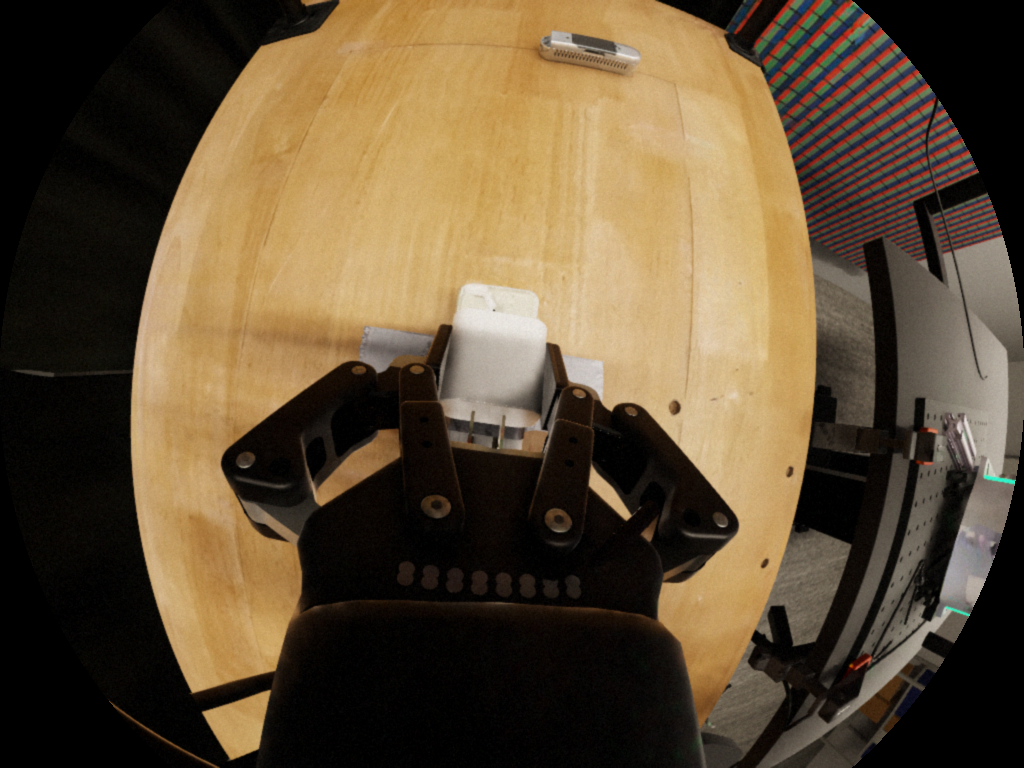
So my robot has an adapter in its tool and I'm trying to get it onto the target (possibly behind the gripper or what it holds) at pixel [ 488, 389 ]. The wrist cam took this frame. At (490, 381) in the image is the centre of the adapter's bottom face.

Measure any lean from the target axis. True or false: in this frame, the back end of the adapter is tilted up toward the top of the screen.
True
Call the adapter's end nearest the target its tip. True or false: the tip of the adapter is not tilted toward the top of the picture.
True
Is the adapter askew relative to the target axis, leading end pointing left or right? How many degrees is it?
left, 6°
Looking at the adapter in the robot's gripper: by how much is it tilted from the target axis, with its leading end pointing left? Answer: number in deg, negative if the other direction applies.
6
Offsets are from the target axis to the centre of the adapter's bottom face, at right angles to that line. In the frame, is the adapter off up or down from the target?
up
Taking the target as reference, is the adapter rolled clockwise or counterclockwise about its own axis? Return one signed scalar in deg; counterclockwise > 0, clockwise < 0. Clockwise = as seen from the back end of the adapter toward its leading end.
-1
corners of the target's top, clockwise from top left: (456, 337), (532, 347), (520, 440), (444, 431)
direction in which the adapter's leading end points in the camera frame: [-0.16, 0.36, 0.92]
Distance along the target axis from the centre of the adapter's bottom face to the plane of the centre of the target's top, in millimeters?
Can't tell exactly from nearly end-on: roughly 0 to 15 mm. A side view would settle it.
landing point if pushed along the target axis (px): (490, 381)
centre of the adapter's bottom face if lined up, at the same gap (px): (488, 389)
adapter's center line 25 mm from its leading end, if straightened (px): (490, 379)
